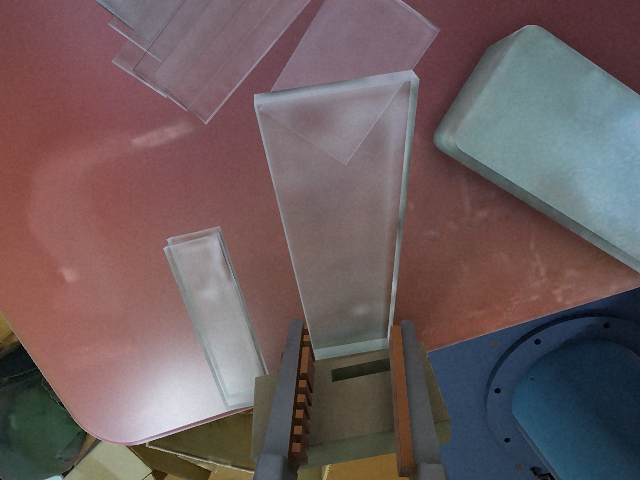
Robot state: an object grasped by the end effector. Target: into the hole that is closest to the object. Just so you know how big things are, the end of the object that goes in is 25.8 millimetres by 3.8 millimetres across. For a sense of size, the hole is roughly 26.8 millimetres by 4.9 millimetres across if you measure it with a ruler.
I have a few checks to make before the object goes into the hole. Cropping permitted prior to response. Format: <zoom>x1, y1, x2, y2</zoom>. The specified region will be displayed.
<zoom>110, 100, 490, 480</zoom>
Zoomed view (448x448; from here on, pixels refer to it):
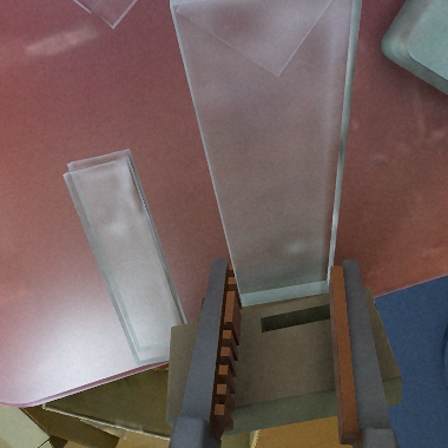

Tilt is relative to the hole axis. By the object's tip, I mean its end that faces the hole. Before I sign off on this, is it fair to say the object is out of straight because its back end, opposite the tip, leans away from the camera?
No

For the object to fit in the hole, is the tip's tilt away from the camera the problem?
Yes

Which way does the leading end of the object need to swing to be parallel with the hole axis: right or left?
Right

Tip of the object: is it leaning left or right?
Left.

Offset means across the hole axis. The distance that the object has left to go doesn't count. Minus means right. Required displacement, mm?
-3 mm

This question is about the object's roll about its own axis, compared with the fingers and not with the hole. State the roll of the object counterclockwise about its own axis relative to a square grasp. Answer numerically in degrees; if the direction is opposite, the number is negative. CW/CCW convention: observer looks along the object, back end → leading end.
10.9
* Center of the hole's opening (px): (302, 316)
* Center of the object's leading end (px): (285, 293)
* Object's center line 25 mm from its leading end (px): (281, 247)
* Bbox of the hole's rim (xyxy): [260, 301, 346, 332]
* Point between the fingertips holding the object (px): (284, 275)
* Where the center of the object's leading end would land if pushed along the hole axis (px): (293, 318)
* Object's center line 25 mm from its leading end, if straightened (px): (267, 241)
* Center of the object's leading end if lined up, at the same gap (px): (294, 291)
